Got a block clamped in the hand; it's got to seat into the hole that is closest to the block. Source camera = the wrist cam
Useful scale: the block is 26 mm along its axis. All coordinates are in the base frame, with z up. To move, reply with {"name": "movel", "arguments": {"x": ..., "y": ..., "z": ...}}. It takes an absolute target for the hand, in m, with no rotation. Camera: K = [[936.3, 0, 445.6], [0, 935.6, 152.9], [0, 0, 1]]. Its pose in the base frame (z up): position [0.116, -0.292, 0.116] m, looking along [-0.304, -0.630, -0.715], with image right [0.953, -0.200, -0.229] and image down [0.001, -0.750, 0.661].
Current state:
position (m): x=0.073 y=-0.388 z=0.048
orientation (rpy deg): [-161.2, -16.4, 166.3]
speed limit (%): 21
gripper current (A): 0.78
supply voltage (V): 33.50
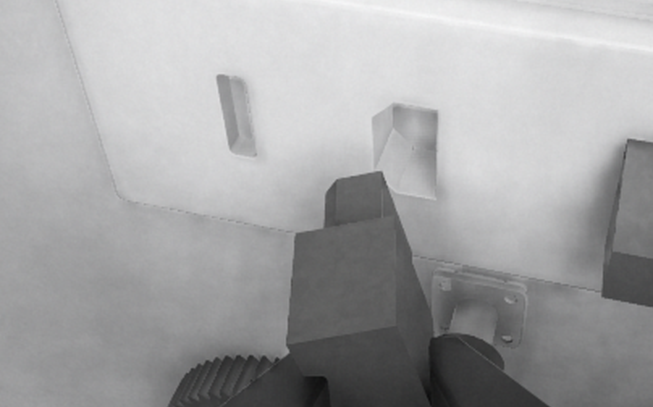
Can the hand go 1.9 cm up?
{"name": "movel", "arguments": {"x": 0.073, "y": -0.388, "z": 0.067}}
